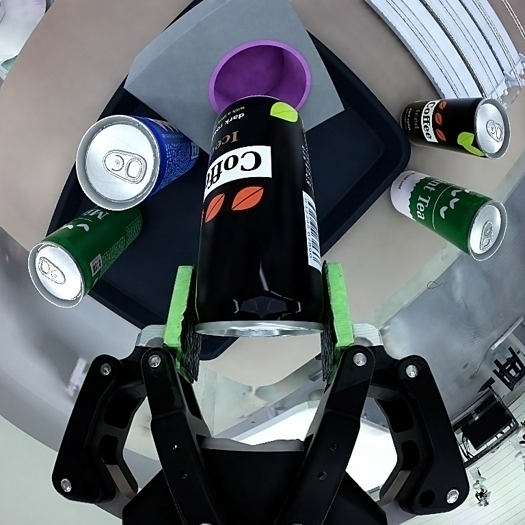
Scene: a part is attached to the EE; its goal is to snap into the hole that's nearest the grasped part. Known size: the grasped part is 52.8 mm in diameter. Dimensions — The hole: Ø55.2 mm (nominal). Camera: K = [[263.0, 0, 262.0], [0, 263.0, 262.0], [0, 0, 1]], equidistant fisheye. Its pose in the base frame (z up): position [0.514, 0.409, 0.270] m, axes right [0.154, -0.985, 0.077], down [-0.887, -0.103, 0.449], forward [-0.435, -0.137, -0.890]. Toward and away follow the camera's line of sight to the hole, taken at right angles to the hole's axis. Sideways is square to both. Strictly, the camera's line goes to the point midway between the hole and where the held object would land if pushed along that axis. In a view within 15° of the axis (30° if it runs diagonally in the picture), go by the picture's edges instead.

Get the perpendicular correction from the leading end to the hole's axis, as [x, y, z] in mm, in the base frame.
[17.9, -0.3, 11.9]
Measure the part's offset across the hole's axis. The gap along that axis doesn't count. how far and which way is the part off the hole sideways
12.7 mm left
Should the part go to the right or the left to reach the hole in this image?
The right
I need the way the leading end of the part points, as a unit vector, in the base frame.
[0.70, 0.06, -0.72]
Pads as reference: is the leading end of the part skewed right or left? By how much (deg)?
0 degrees
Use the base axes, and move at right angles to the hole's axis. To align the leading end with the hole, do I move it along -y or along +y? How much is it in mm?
0.3 mm -y
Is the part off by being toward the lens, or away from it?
Away from the lens, 17.4 mm.
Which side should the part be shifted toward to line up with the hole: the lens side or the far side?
the lens side
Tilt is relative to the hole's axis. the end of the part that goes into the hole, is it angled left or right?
right
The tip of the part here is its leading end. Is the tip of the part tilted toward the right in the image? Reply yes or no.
yes
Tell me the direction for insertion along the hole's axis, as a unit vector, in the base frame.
[0.53, 0.29, -0.79]
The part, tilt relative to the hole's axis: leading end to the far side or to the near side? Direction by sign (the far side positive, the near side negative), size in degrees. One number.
-1
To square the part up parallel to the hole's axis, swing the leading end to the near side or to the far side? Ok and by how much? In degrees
1 degree to the far side
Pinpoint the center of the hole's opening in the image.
(261, 88)
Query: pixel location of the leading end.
(259, 125)
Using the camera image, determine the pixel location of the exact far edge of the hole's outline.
(279, 120)
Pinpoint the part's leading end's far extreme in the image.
(274, 149)
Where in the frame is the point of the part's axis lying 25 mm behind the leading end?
(259, 155)
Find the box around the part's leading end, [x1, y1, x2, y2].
[219, 94, 298, 151]
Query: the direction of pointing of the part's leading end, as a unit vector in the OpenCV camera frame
[-0.01, -0.95, 0.33]
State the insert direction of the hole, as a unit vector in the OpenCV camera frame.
[-0.27, -0.86, 0.44]
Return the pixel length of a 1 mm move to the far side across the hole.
1.4
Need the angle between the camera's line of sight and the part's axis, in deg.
41
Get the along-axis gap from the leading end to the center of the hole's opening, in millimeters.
8.6
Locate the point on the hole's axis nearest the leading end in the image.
(265, 94)
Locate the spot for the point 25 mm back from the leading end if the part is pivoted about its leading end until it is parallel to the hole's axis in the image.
(271, 149)
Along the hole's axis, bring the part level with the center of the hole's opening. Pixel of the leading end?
(255, 118)
